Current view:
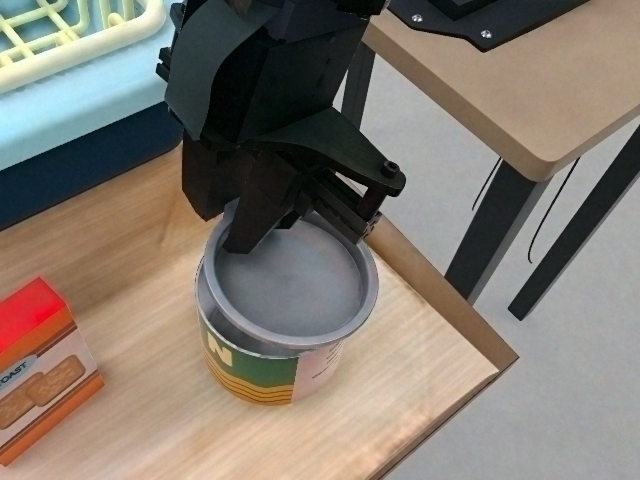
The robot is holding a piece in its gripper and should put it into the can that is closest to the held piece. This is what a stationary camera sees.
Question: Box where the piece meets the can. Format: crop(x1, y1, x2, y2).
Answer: crop(70, 100, 400, 430)
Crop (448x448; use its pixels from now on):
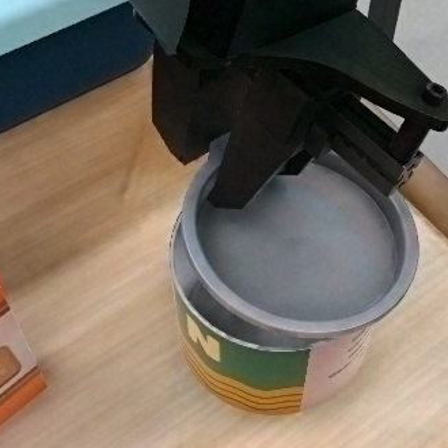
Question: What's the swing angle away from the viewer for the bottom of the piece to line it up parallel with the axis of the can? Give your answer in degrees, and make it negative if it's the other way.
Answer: 4
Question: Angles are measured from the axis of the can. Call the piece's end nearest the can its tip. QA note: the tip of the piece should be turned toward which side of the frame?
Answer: Right
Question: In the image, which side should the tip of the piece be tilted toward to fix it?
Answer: Right
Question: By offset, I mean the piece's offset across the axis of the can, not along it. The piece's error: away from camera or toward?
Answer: Toward the camera.
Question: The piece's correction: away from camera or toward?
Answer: Away from the camera.
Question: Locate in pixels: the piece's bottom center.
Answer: (297, 242)
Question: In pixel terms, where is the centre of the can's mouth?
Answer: (281, 248)
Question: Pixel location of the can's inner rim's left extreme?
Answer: (174, 238)
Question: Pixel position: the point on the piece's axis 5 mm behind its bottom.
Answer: (301, 232)
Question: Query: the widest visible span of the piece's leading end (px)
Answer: 206 px
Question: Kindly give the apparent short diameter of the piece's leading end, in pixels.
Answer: 166 px
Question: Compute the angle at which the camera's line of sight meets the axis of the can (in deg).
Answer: 31°
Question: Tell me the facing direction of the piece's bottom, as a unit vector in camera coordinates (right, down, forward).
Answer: [-0.26, 0.60, 0.76]
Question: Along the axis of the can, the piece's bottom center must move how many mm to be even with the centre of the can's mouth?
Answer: 8.0 mm
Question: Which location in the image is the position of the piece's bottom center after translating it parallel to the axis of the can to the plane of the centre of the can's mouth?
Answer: (295, 257)
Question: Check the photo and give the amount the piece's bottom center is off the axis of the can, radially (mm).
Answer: 5.0 mm
